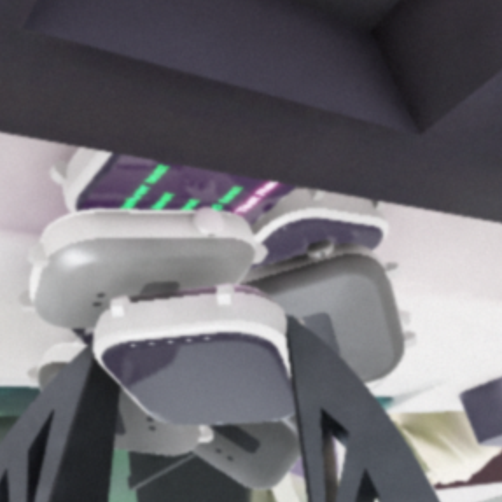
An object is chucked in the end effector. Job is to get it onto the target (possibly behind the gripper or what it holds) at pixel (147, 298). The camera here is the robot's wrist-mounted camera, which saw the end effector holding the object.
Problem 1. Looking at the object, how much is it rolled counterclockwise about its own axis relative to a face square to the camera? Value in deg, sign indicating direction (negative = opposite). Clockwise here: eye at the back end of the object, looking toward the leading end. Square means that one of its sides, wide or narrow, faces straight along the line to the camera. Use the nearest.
17

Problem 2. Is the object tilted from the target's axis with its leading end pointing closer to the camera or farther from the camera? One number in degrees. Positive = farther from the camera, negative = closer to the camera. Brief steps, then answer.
If it were straight, the object would be seen about 69° from end-on
It's seen about 63° from end-on
Its back end leans 69 - 63 = 6° closer to the camera, so its leading end points farther from the camera
So: 6

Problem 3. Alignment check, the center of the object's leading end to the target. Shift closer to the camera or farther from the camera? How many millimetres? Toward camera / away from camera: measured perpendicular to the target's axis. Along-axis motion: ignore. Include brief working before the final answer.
Leading end at (208, 333), target at (147, 298)
Gap along the axis ≈ 9.3 mm
Pushed straight on, it lands at (199, 293)
Its miss has a component of 5.4 px farther from the camera
Scale that way ≈ 1.99 px/mm
Offset = 5.4 / 1.99 = 2.7 mm
So: 2.7 mm closer
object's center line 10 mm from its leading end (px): (206, 379)
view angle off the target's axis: 65°
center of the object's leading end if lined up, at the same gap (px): (155, 340)
